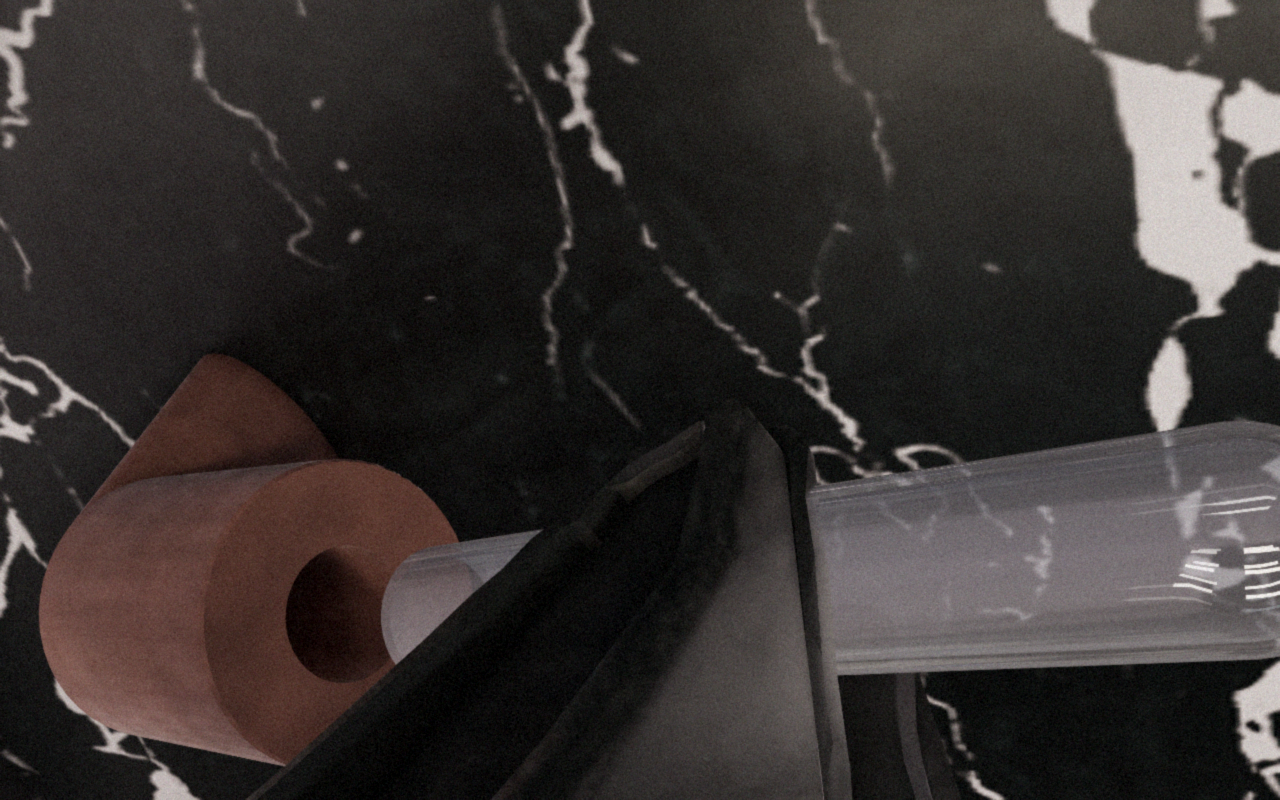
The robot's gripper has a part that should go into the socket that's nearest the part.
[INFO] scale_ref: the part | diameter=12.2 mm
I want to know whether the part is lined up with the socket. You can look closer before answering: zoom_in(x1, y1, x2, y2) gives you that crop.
zoom_in(130, 400, 530, 800)
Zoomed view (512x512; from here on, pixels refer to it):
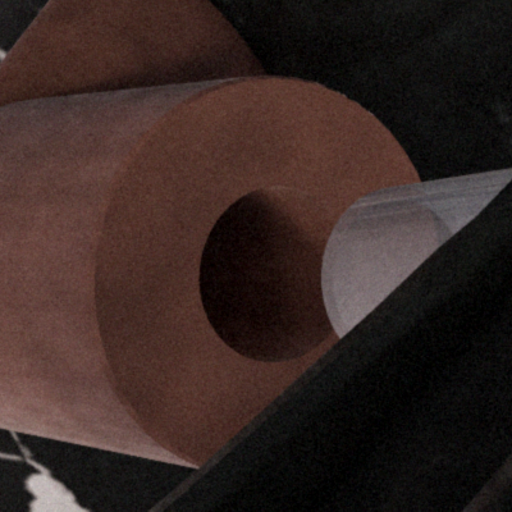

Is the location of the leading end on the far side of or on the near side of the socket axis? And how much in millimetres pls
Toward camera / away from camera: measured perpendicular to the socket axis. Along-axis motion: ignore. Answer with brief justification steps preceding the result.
Leading end at (400, 278), socket at (278, 273)
Gap along the axis ≈ 19.0 mm
Pushed straight in, it lands at (255, 271)
Its miss has a component of 22.9 px to the near side
Scale that way ≈ 11.84 px/mm
Offset = 22.9 / 11.84 = 1.9 mm
Answer: near side, 1.9 mm

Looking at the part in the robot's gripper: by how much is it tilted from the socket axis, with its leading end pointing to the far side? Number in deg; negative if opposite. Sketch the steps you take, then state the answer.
Leading end at (400, 278)
10 mm back along its center line: (489, 269)
If it were straight, that would be at (490, 282)
The difference has a component of 1.4 px to the near side
At about 12.82 px/mm, that's 1.4 / 12.82 = 0.1 mm
Its back end leans asin(0.1 / 10) = 1° that way, so its leading end points to the far side
Answer: +1

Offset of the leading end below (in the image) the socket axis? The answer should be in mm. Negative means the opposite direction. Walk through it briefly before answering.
Leading end at (400, 278), socket at (278, 273)
Gap along the axis ≈ 19.0 mm
Pushed straight in, it lands at (255, 271)
Its miss has a component of 0.9 px toward the top of the picture
Scale that way ≈ 13.62 px/mm
Offset = 0.9 / 13.62 = 0.1 mm
Answer: -0.1

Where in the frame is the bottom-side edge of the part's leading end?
(398, 371)

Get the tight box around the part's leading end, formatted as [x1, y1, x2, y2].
[321, 186, 474, 371]

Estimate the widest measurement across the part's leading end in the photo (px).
185 px

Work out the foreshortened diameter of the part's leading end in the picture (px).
153 px

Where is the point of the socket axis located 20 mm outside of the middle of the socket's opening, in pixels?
(433, 280)

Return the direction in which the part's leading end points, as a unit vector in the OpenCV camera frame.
[-0.66, 0.16, 0.74]
